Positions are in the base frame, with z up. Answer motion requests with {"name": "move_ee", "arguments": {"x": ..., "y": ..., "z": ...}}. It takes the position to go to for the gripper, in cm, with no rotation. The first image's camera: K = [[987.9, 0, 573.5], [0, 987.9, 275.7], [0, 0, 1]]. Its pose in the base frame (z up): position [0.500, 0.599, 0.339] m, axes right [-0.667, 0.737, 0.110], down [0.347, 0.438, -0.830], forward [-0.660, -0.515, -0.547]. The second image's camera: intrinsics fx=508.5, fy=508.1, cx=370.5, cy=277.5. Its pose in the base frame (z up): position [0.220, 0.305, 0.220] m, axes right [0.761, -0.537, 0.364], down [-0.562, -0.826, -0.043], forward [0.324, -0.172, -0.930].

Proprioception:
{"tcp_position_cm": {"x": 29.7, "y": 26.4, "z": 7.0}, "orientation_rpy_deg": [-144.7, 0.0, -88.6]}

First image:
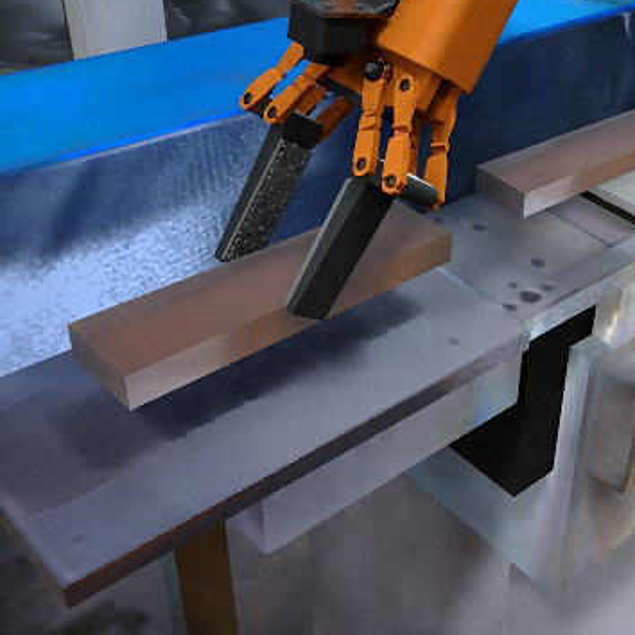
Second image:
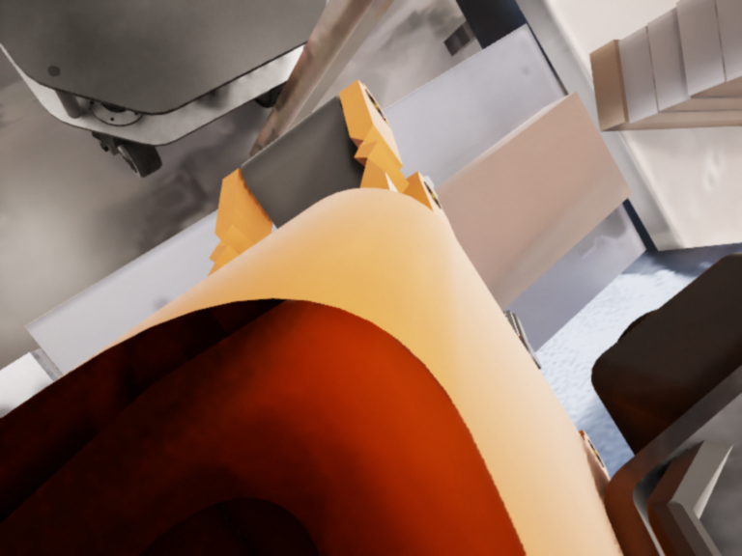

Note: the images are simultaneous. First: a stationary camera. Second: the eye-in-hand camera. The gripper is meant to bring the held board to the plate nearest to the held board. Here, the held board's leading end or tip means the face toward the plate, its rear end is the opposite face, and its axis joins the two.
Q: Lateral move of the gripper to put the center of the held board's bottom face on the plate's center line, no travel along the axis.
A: {"name": "move_ee", "arguments": {"x": 30.9, "y": 25.8, "z": 7.0}}
